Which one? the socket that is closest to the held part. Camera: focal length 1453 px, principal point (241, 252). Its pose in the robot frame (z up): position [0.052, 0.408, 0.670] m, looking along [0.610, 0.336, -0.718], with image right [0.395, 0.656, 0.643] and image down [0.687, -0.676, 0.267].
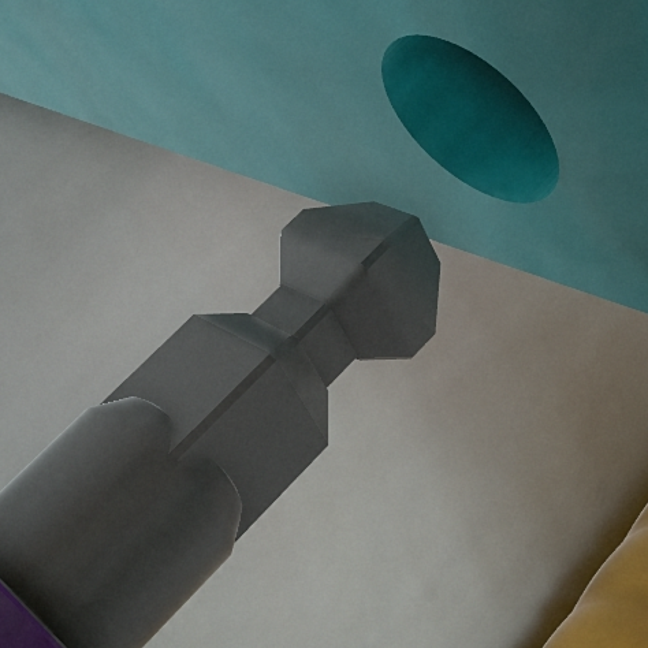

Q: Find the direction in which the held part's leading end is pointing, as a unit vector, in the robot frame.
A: [0.01, 1.00, 0.04]
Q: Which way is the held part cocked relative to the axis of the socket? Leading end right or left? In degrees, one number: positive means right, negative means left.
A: +2
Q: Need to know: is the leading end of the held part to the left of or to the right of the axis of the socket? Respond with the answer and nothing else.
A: right
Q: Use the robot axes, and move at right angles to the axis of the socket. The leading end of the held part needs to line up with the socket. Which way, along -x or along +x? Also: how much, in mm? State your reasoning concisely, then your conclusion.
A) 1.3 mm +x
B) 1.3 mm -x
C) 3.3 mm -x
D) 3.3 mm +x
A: Move right ≈ -1.5 mm, along [0.72, 0.00, 0.70]
Move to the far side ≈ -0.3 mm, along [0.70, 0.00, -0.72]
x: -1.5 × 0.72 + -0.3 × 0.7 = -1.3 mm
Answer: B
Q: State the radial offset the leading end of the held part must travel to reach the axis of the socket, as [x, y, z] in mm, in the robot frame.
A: [-1.3, 0.0, -0.9]
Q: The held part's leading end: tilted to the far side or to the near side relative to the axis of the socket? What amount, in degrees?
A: 1 degree to the near side
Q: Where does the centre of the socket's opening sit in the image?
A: (467, 121)
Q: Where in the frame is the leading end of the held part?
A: (409, 230)
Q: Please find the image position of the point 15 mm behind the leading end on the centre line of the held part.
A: (189, 450)
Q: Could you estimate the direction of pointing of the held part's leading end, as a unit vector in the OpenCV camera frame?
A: [0.69, -0.66, 0.31]
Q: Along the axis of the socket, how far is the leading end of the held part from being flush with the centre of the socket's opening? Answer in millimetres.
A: 6.3 mm
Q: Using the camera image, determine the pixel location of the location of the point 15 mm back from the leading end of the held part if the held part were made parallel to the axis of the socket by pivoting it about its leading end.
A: (199, 458)
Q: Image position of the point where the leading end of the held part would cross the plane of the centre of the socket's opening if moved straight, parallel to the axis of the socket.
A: (488, 144)
